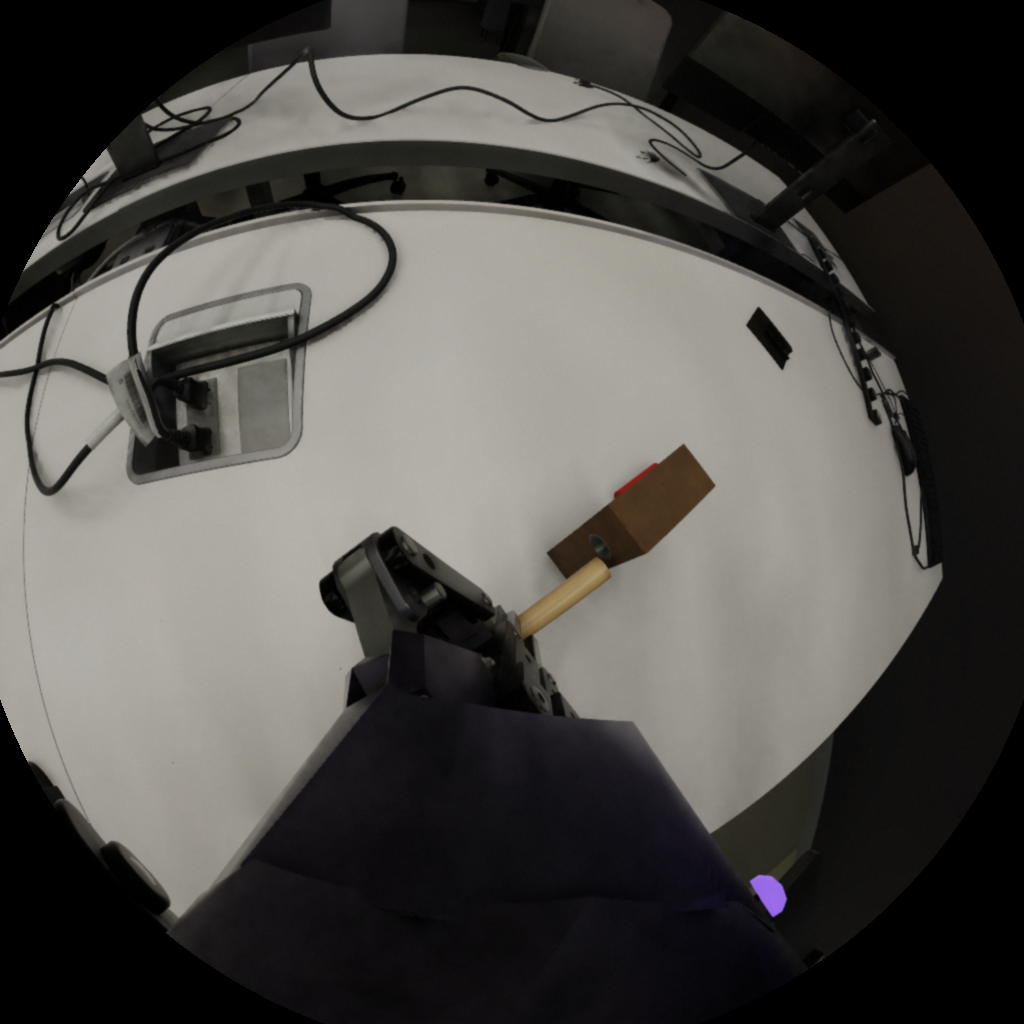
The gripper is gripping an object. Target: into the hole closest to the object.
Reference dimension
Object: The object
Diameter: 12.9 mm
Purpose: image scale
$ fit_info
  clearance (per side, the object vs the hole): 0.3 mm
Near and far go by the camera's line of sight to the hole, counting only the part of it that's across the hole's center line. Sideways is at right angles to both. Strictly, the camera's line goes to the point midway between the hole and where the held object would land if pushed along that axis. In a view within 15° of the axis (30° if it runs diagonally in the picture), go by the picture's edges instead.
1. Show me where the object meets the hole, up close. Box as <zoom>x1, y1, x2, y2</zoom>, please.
<zoom>530, 510, 650, 630</zoom>
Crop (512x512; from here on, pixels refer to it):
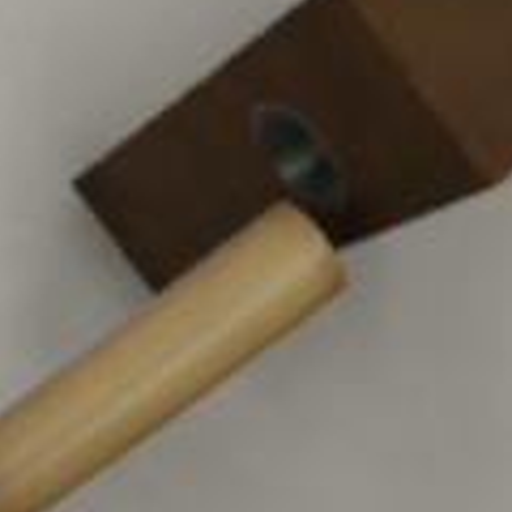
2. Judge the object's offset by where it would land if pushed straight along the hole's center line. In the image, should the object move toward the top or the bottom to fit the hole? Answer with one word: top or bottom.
top
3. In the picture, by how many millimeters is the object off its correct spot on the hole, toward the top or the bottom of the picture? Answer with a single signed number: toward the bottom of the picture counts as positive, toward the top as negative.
+9.0 mm
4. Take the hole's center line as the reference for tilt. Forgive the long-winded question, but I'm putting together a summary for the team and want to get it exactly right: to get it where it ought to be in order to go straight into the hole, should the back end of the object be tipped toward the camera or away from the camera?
Toward
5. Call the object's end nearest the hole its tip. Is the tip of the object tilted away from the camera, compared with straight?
No
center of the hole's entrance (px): (298, 156)
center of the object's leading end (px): (311, 245)
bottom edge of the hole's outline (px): (334, 201)
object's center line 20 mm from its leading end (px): (177, 348)
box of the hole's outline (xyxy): [257, 109, 339, 203]
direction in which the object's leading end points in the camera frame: [0.81, -0.56, 0.17]
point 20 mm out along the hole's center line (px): (173, 258)
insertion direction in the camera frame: [0.79, -0.54, 0.31]
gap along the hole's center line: 4.9 mm
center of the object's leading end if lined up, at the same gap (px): (268, 180)
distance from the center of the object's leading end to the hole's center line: 9.3 mm
